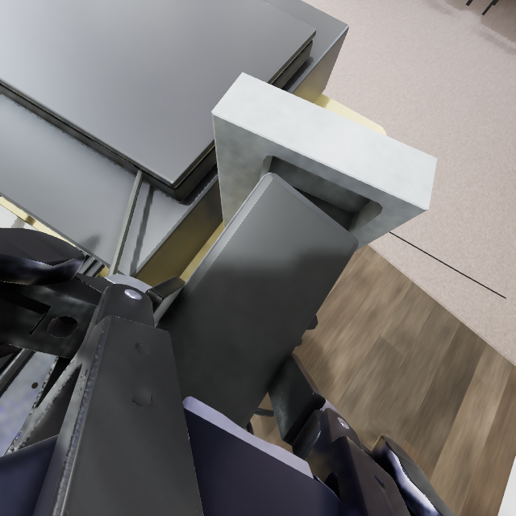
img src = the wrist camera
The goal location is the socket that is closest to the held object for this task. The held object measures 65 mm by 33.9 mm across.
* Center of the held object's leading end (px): (306,211)
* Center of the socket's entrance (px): (312,200)
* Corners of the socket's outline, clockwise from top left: (264,151), (388,207), (347,237), (256,195)
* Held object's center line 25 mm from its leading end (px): (284,245)
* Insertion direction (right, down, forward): [0.41, -0.85, 0.32]
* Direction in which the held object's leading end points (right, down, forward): [0.56, -0.82, 0.11]
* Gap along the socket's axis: 7 mm
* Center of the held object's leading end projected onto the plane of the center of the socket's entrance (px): (310,203)
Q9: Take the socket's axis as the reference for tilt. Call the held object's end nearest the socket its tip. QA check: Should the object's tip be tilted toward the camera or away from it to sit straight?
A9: The tip should be tilted 11° away from the camera.
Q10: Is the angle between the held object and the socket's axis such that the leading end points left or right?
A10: Right
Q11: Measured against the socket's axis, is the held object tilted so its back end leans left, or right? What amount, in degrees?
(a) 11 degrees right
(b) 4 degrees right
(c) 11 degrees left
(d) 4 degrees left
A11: c
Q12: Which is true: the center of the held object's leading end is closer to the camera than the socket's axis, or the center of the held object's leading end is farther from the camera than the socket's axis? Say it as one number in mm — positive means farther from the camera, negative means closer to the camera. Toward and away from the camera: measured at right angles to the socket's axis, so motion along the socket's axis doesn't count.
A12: 3
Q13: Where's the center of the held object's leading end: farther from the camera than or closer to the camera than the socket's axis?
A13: Farther
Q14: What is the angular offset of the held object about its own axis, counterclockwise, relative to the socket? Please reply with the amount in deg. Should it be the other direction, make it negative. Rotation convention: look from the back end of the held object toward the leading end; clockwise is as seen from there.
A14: -11
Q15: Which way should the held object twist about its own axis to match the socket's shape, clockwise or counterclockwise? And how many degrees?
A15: 11 degrees counterclockwise
